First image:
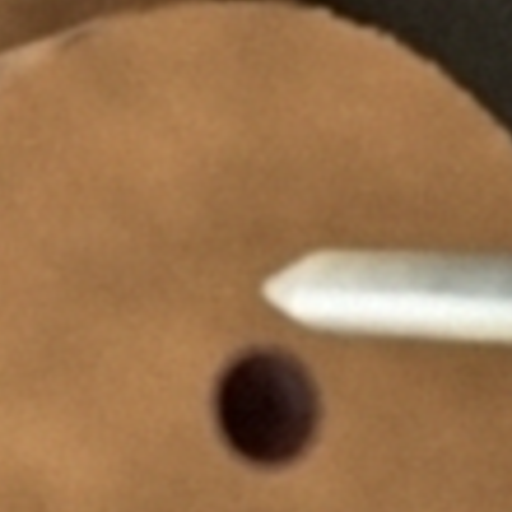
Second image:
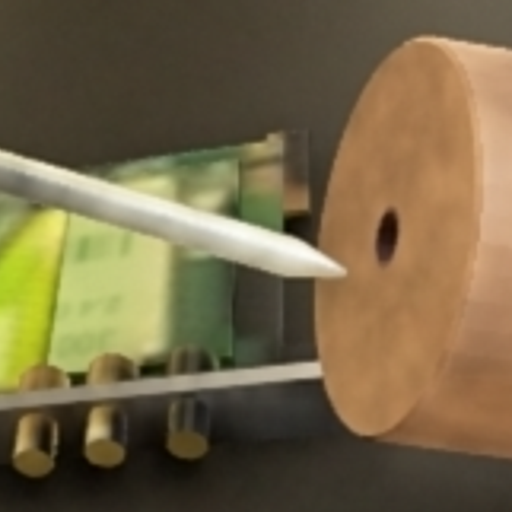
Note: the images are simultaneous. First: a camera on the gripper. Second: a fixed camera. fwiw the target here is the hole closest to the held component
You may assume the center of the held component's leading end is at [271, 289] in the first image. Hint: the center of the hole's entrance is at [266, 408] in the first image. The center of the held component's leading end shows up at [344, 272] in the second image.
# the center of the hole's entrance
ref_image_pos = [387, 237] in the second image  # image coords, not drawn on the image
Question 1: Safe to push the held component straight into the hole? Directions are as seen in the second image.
Not yet. Swing the held component's rear end 8 degrees down in the image, pivoting on its leading end. Move the held component 4 mm up in the image and 4 mm farther from the camera. Then slide it straight in.

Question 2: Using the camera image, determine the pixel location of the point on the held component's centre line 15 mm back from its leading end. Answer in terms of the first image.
[417, 296]

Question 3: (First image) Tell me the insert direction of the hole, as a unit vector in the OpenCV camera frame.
[-0.45, 0.21, 0.87]

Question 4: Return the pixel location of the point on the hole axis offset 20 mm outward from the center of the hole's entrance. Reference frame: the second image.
[207, 210]

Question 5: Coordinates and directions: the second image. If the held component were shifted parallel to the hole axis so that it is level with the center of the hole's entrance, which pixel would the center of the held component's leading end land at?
[395, 280]

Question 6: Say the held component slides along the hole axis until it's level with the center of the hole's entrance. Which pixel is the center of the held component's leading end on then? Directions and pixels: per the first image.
[218, 302]

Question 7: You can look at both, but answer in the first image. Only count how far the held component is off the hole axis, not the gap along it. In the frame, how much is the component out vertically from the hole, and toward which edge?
6 mm, toward the top edge

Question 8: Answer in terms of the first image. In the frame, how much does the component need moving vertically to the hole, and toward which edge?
6 mm, toward the bottom edge
